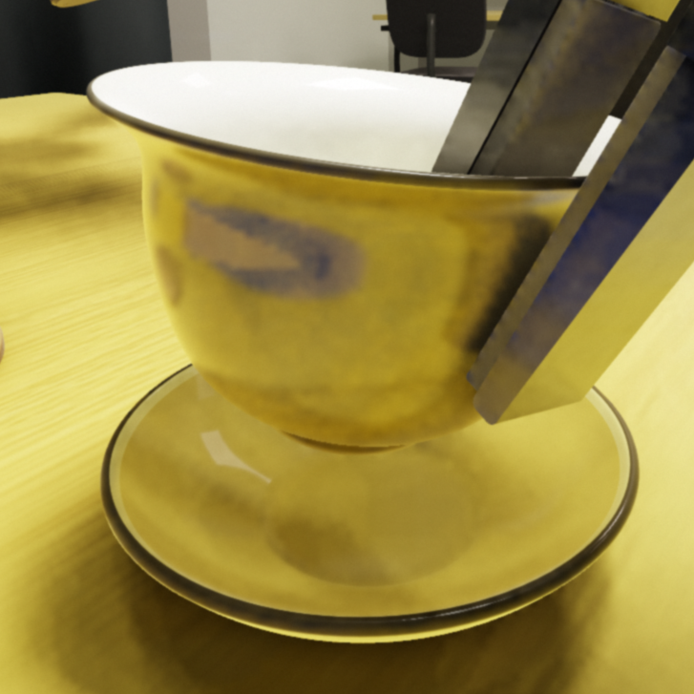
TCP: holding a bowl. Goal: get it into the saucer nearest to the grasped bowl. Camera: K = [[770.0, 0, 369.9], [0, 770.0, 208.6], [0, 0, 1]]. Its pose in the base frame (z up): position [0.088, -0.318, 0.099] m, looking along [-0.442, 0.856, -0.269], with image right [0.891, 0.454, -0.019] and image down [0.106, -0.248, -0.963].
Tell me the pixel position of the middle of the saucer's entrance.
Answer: [368, 424]
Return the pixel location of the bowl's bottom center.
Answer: [347, 402]
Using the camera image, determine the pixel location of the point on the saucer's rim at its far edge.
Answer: [363, 323]
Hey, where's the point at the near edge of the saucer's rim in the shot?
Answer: [377, 613]
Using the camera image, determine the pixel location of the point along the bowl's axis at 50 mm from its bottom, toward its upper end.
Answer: [378, 136]
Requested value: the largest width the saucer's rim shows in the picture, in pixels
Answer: 510 px
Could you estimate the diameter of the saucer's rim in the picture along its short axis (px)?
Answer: 286 px
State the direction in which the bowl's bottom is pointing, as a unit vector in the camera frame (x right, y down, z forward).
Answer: [-0.11, 0.95, 0.28]
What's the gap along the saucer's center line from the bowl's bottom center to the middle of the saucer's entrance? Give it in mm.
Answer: 4.3 mm
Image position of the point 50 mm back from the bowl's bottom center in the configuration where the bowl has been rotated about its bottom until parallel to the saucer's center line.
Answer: [339, 134]
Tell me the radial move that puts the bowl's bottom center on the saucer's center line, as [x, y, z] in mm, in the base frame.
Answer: [3.6, 1.1, 0.0]
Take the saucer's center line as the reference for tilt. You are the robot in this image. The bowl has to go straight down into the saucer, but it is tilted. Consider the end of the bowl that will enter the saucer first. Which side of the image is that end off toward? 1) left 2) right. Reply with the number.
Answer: 1
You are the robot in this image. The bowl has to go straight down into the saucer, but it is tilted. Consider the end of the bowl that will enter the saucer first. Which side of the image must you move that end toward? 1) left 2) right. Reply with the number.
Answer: 2
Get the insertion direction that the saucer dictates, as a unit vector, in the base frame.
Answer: [0.00, 0.00, -1.00]
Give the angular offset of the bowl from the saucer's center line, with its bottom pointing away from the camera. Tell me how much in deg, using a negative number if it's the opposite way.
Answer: 1.1
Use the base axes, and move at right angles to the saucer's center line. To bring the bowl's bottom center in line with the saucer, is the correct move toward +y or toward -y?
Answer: +y
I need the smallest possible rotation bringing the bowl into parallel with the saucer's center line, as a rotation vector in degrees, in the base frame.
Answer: [3, -7, 0]
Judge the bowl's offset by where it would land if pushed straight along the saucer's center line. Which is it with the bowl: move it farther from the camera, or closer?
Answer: Move it closer to the camera, 0.7 mm.
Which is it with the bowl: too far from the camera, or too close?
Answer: Too far from the camera, 0.7 mm.
